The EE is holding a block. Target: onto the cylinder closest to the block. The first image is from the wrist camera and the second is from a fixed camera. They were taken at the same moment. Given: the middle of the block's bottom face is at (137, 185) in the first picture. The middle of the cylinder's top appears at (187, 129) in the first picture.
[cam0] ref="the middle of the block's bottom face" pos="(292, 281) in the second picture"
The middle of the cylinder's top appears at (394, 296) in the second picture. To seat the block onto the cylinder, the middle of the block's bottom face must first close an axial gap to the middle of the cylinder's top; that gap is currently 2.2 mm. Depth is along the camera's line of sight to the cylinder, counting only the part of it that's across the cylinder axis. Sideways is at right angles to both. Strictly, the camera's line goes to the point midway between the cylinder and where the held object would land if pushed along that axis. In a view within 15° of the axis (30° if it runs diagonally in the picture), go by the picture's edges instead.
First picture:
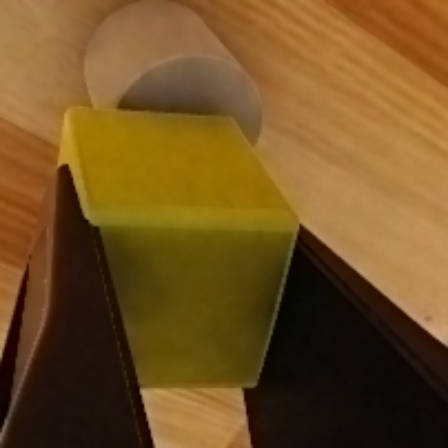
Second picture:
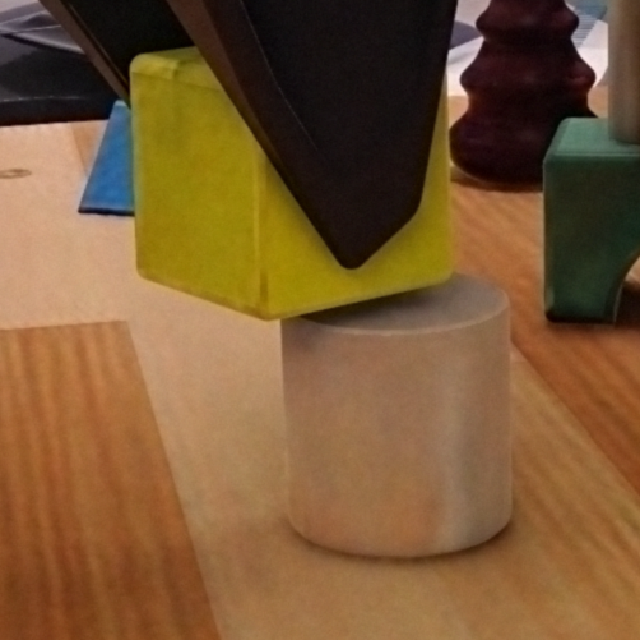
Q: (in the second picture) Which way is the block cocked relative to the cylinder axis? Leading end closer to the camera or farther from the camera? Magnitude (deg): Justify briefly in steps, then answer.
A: Leading end at (292, 281)
10 mm back along its center line: (289, 204)
If it were straight, that would be at (290, 204)
The difference has a component of 0.4 px farther from the camera
At about 1.91 px/mm, that's 0.4 / 1.91 = 0.2 mm
Its back end leans asin(0.2 / 10) = 1° that way, so its leading end points closer to the camera
So: closer, 1°
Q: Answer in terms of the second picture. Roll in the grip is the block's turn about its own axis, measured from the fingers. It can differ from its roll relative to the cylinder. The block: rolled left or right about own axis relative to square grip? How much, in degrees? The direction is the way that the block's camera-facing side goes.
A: right, 5°
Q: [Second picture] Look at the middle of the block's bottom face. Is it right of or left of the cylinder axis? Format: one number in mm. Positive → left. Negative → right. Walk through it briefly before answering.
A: Leading end at (292, 281), cylinder at (394, 296)
Gap along the axis ≈ 2.2 mm
Pushed straight on, it lands at (293, 298)
Its miss has a component of 100.6 px left
Scale that way ≈ 7.92 px/mm
Offset = 100.6 / 7.92 = 12.7 mm
So: 12.7
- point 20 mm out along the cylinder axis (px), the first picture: (225, 198)
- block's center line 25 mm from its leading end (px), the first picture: (172, 288)
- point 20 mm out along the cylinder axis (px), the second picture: (390, 141)
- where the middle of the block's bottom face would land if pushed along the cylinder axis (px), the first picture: (134, 177)
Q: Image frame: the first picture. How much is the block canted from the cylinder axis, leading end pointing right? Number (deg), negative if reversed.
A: 1
